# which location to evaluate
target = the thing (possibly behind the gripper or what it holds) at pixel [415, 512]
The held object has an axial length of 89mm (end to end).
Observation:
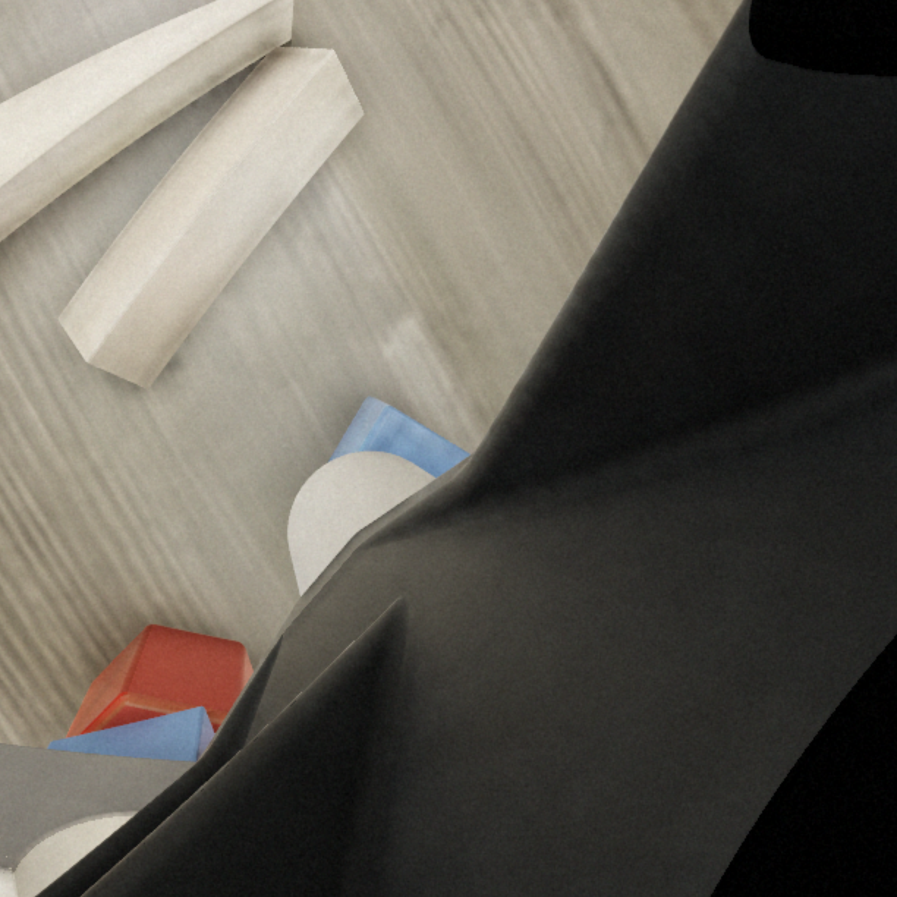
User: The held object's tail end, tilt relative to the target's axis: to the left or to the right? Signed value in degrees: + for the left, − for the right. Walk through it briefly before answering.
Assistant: Leading end at [368, 531]
10 mm back along its center line: [377, 543]
If it were straight, that would be at [376, 544]
The difference has a component of 1.5 px to the right
At about 5.92 px/mm, that's 1.5 / 5.92 = 0.3 mm
Its tail end leans asin(0.3 / 10) = 2° that way, so its leading end points to the left
=> -2

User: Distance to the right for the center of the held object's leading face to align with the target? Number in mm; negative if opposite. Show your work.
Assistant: Leading end at [368, 531], target at [415, 512]
Gap along the axis ≈ 2.1 mm
Pushed straight on, it lands at [367, 528]
Its miss has a component of 47.8 px to the left
Scale that way ≈ 5.42 px/mm
Offset = 47.8 / 5.42 = 8.8 mm
=> 8.8

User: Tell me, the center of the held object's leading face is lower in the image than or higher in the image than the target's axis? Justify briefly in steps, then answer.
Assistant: Leading end at [368, 531], target at [415, 512]
Gap along the axis ≈ 2.1 mm
Pushed straight on, it lands at [367, 528]
Its miss has a component of 14.9 px toward the bottom of the picture
Scale that way ≈ 5.34 px/mm
Offset = 14.9 / 5.34 = 2.8 mm
=> Lower
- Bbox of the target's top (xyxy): [305, 403, 520, 613]
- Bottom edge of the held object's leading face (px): [369, 608]
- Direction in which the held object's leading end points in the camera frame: [-0.17, -0.10, 0.98]
